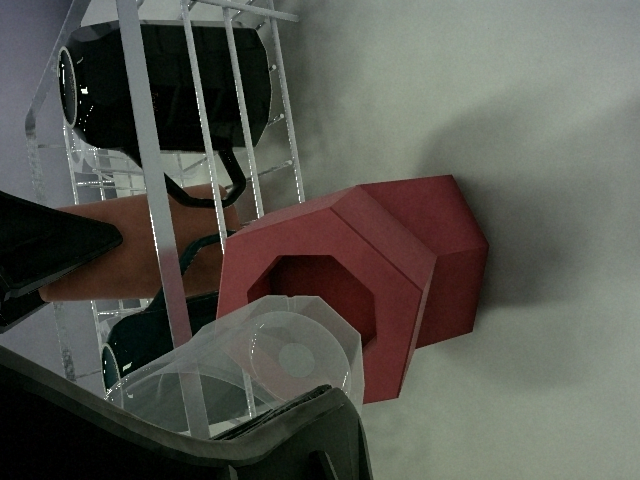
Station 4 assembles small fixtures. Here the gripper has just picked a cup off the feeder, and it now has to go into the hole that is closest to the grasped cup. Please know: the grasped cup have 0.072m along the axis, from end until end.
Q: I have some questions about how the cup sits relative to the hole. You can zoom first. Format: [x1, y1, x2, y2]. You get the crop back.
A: [200, 160, 460, 420]
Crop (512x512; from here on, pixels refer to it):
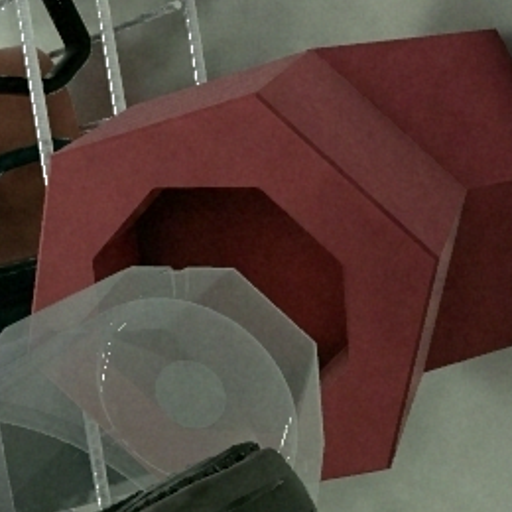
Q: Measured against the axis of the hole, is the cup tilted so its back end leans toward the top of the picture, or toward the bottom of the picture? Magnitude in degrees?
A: 0°
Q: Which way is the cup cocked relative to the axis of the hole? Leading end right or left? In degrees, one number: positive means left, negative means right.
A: 0
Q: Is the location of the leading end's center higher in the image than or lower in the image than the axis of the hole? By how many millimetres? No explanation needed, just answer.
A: lower, 0.2 mm
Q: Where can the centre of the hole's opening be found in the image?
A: [218, 312]
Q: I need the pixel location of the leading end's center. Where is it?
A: [195, 387]
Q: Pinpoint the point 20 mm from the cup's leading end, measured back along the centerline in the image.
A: [155, 442]
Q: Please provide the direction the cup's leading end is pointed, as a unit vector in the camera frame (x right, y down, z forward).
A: [0.28, -0.26, 0.92]
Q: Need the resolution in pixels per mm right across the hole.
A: 4.8
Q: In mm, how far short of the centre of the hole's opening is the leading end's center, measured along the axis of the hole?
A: 31.7 mm
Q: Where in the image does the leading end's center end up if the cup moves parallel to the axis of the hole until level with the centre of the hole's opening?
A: [246, 316]
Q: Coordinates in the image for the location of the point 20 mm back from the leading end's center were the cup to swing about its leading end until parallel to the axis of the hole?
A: [154, 443]
